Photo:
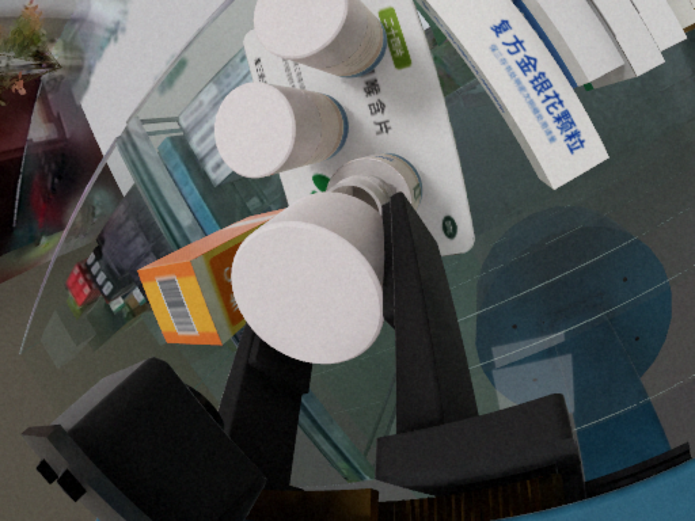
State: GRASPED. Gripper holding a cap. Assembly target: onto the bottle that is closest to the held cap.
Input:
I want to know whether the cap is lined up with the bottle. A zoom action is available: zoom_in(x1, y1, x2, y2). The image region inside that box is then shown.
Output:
zoom_in(230, 130, 450, 350)
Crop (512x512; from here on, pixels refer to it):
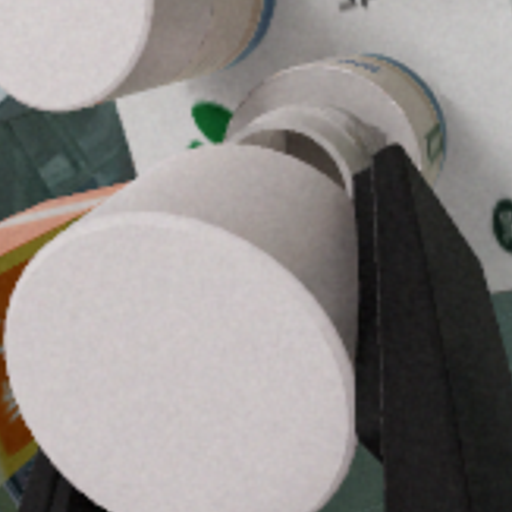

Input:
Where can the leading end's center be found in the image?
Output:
(242, 294)

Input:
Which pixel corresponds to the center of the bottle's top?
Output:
(279, 197)

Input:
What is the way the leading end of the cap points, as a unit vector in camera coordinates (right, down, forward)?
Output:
[0.27, -0.42, 0.87]

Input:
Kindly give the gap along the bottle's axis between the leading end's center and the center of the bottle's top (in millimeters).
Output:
34 mm

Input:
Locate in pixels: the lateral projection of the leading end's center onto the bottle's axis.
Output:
(198, 258)

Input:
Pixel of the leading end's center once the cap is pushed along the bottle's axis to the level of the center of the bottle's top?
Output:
(314, 225)

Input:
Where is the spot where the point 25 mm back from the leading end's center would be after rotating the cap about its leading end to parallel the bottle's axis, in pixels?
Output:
(158, 375)

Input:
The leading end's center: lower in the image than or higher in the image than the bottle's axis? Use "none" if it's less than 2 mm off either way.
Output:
Lower

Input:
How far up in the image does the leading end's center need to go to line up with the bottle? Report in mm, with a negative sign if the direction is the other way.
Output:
4

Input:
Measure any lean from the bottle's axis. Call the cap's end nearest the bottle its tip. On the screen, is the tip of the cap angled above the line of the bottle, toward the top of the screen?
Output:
Yes

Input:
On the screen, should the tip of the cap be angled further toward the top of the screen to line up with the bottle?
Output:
No

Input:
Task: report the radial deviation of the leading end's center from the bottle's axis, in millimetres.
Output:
8 mm
